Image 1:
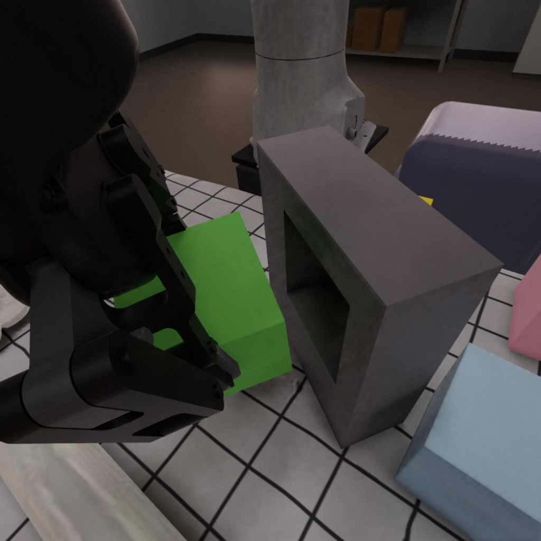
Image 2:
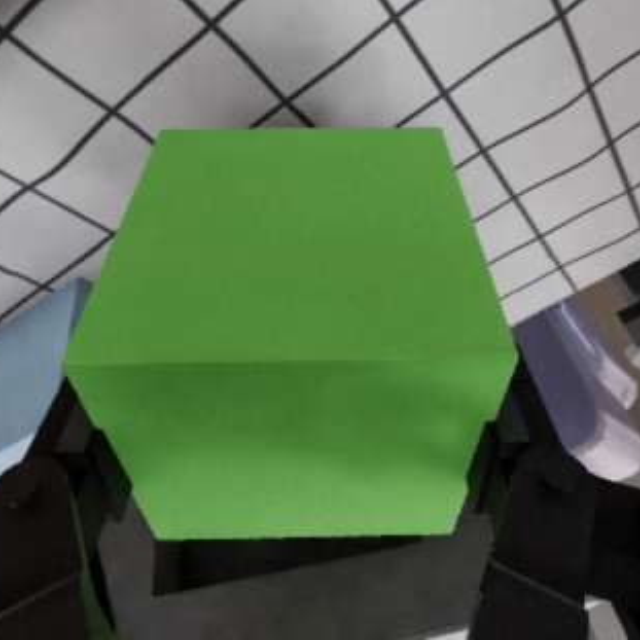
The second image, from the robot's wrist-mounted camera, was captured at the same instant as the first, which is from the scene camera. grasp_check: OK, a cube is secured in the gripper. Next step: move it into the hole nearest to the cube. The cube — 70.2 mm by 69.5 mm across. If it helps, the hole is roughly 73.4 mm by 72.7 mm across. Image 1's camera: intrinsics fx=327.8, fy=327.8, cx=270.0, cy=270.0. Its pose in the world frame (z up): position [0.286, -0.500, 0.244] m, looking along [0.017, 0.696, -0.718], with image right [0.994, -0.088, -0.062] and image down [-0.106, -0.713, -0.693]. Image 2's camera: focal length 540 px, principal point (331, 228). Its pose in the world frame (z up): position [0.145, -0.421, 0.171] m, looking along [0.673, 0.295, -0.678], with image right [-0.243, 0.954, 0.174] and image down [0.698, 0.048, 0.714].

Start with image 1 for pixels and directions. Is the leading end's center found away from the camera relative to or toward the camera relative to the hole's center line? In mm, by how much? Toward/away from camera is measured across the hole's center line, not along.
away, 5 mm

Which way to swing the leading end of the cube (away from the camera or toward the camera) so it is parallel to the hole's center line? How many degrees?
away, 6°

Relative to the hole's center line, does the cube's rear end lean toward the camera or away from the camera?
away

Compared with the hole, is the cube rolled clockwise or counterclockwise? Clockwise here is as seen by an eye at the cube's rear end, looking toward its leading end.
clockwise

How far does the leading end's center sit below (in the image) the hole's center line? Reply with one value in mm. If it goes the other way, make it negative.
-9

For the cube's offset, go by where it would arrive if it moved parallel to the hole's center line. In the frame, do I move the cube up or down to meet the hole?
down

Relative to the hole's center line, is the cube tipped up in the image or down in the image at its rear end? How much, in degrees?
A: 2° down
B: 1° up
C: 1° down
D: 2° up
A
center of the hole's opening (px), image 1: (309, 297)
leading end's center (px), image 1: (267, 294)
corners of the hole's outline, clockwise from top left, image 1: (283, 209), (350, 305), (335, 384), (286, 292)
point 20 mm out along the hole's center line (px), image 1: (276, 308)
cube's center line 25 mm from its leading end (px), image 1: (225, 309)
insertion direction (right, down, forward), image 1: [0.94, -0.29, 0.20]
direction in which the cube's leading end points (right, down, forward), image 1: [0.94, -0.33, 0.10]
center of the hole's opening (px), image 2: (277, 437)
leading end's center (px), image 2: (307, 405)
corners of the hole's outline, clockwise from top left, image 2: (162, 355), (366, 323), (423, 542), (152, 597)
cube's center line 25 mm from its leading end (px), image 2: (304, 352)
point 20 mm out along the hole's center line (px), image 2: (271, 409)
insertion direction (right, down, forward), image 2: [0.01, 0.69, 0.73]
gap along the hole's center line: 22 mm
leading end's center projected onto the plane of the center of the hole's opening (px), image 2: (310, 436)
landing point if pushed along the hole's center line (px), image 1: (302, 283)
